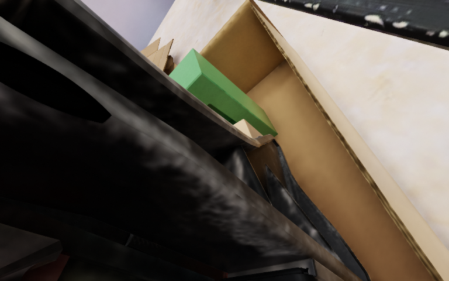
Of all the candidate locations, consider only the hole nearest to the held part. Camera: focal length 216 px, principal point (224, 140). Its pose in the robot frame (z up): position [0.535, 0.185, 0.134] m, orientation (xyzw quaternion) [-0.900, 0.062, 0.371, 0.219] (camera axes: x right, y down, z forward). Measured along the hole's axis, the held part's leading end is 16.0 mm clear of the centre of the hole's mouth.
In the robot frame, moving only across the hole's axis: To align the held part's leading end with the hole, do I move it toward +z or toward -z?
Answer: +z
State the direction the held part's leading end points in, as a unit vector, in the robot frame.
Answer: [-0.29, 0.94, 0.18]
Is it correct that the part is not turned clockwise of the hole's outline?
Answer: No
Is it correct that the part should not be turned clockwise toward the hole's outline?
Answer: Yes
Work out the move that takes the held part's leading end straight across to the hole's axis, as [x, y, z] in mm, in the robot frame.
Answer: [-12.3, -5.5, 3.6]
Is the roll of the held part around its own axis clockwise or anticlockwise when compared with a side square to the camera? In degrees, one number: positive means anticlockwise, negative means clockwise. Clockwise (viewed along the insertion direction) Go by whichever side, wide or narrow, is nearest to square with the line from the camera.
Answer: +19.7
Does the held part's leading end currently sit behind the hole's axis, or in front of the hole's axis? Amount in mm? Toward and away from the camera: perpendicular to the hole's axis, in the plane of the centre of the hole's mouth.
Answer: 4.4 mm in front
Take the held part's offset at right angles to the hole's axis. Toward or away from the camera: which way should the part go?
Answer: Away from the camera
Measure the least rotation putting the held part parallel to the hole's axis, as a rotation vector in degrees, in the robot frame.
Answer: [-10, -4, 7]
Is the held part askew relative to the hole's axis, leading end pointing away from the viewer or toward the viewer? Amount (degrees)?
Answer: 12.6° toward
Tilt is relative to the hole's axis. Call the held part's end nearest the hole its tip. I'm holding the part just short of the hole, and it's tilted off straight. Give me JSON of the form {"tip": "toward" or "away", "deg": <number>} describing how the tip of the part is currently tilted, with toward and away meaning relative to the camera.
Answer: {"tip": "toward", "deg": 12.6}
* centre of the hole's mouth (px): (210, 133)
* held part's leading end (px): (233, 139)
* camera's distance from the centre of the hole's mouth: 14.8 cm
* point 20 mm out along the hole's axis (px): (216, 155)
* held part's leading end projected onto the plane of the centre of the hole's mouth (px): (227, 123)
